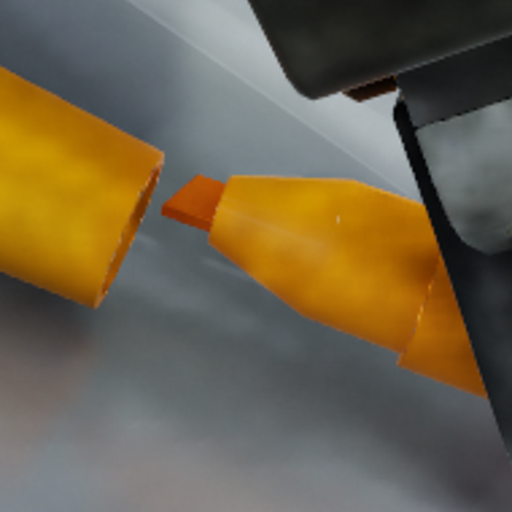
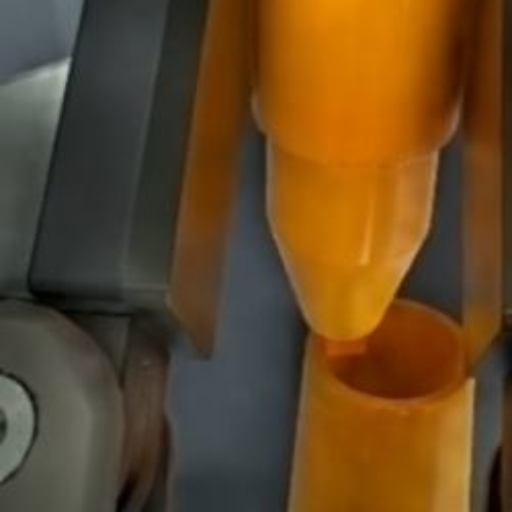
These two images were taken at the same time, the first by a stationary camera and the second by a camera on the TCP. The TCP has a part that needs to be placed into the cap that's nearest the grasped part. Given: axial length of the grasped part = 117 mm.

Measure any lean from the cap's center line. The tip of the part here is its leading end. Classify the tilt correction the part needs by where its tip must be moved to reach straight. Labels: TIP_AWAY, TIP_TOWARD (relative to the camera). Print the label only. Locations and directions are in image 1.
TIP_TOWARD
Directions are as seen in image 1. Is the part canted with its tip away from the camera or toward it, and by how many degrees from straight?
Tip away from the camera, 2°
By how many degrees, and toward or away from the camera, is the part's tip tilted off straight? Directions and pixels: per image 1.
2 degrees, away from the camera.
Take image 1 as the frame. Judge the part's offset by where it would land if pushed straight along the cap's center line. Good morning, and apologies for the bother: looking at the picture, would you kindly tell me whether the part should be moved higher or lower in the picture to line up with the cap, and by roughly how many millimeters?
Lower, by 4.6 mm
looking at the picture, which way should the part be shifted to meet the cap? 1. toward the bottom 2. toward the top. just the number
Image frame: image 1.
1
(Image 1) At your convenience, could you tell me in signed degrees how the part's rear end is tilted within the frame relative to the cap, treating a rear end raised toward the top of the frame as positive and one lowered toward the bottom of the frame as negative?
+5°
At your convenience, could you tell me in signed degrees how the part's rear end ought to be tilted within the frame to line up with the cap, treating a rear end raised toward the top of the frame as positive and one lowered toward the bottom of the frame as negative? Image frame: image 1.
-5°
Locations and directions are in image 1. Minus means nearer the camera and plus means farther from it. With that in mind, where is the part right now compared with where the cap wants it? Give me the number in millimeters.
+3.0 mm
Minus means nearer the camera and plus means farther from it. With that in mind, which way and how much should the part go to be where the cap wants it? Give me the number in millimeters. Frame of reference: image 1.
-3.0 mm
